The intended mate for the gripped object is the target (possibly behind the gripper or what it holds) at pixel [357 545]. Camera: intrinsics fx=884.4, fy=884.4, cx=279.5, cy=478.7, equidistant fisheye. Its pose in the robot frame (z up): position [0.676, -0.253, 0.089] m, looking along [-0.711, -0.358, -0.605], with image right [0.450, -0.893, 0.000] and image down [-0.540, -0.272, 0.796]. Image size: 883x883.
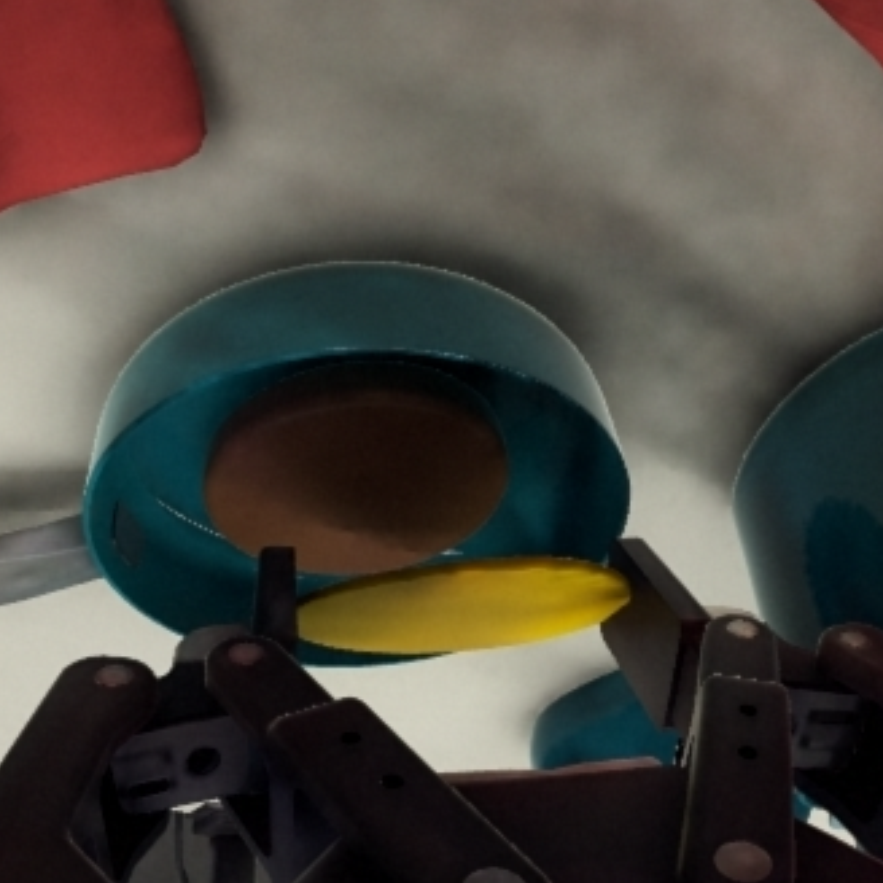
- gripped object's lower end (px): [458, 606]
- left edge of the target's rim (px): [101, 568]
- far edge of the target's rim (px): [377, 660]
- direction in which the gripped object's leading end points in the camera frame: [-0.01, -0.92, 0.38]

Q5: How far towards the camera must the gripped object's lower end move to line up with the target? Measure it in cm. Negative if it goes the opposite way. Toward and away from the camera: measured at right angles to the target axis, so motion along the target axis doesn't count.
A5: -0.39

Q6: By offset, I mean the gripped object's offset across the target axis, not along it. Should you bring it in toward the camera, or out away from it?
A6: Out away from it

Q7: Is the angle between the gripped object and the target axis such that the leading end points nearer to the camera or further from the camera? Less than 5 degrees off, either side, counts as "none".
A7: nearer

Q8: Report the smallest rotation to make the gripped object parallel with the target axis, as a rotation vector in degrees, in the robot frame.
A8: [-7, 13, 0]

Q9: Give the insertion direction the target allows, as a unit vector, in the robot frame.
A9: [0.00, 0.00, -1.00]

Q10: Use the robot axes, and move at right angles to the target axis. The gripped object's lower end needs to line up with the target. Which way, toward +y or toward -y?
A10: +y

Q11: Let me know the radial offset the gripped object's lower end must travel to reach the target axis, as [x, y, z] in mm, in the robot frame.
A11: [-14.2, 12.8, 0.0]
